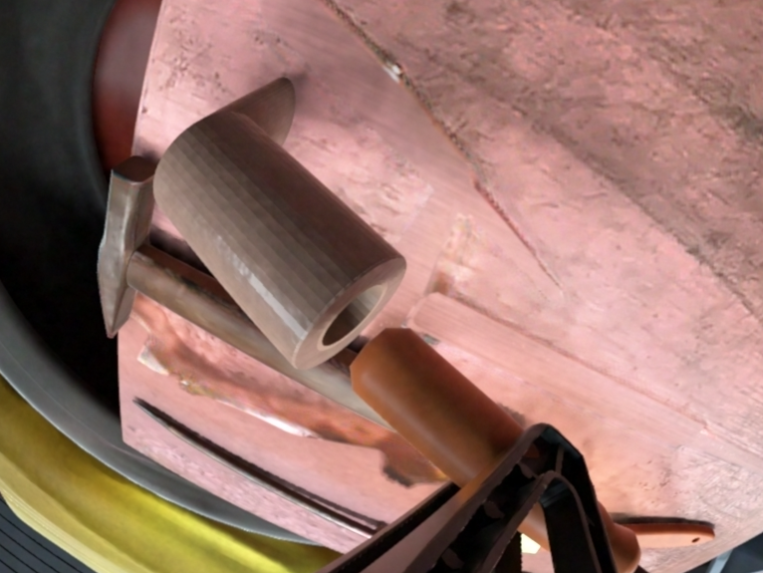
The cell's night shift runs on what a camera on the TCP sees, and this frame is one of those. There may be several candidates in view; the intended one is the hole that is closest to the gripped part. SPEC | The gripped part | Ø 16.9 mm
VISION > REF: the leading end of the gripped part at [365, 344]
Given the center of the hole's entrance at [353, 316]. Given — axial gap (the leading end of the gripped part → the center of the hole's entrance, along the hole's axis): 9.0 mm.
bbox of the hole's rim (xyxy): [322, 284, 383, 345]
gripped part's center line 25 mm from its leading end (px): [462, 430]
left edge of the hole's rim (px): [323, 345]
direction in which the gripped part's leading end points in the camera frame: [-0.74, -0.67, 0.06]
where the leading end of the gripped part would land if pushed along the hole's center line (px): [333, 312]
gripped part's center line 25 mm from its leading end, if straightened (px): [462, 438]

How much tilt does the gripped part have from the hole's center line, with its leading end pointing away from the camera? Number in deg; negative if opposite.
-13.0

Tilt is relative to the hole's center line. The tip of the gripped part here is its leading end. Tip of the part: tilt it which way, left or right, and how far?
2.4° to the right

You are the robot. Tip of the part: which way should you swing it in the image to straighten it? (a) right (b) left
a

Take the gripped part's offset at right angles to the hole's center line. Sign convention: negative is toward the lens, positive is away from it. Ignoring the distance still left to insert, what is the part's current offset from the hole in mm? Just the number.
-13

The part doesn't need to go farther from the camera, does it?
Yes, it does.

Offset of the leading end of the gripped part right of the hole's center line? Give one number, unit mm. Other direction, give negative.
-2

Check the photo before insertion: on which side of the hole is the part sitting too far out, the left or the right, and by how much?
The left, 2 mm
